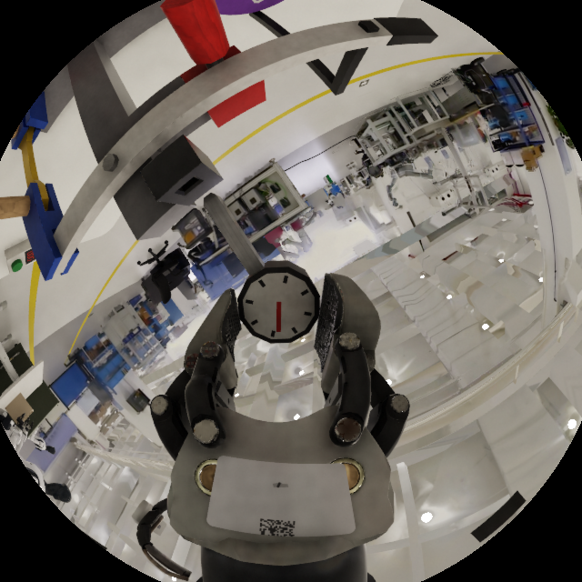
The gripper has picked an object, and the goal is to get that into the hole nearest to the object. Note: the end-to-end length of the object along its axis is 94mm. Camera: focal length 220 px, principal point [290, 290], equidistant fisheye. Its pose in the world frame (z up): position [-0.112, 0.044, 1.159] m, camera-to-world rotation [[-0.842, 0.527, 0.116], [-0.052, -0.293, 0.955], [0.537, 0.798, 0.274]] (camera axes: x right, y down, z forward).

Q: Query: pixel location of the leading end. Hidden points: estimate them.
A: [208, 195]
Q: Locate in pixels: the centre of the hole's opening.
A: [189, 186]
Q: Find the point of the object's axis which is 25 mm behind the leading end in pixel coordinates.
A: [232, 232]
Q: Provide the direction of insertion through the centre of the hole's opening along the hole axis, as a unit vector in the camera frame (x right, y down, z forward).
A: [-0.54, -0.80, -0.27]
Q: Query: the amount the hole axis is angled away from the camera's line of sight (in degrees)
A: 68
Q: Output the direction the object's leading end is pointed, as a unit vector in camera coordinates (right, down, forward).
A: [-0.53, -0.80, -0.28]
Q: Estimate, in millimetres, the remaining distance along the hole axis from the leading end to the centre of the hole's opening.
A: 8 mm
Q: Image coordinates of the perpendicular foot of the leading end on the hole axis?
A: [196, 197]
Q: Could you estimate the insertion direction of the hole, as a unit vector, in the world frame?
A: [0.00, 0.00, -1.00]
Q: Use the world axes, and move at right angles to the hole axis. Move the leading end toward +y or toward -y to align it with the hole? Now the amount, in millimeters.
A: 10 mm -y
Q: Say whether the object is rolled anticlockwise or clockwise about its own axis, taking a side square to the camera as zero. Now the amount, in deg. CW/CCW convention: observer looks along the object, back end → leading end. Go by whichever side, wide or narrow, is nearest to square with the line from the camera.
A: Unclear from this view: somewhere between 11° clockwise and 17° anticlockwise. I'd look again from closer, or from another side.
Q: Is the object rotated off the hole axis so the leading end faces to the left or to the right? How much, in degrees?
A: 1° right
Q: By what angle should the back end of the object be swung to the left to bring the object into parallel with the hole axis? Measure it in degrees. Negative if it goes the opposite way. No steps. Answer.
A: -1
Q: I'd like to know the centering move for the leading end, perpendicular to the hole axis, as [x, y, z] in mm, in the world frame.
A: [3.9, -9.6, 0.0]
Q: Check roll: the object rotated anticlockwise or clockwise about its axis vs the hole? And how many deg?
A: Can't tell exactly from this view: somewhere between 20° clockwise and 9° anticlockwise. A closer look or another angle would help.
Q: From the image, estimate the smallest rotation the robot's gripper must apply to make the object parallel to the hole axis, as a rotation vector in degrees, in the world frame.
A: [0, -1, 0]
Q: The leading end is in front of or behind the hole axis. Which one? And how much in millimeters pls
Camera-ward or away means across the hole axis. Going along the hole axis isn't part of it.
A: 9 mm behind
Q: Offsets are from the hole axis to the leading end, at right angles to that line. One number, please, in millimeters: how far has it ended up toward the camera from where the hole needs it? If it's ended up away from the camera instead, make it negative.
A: -9 mm
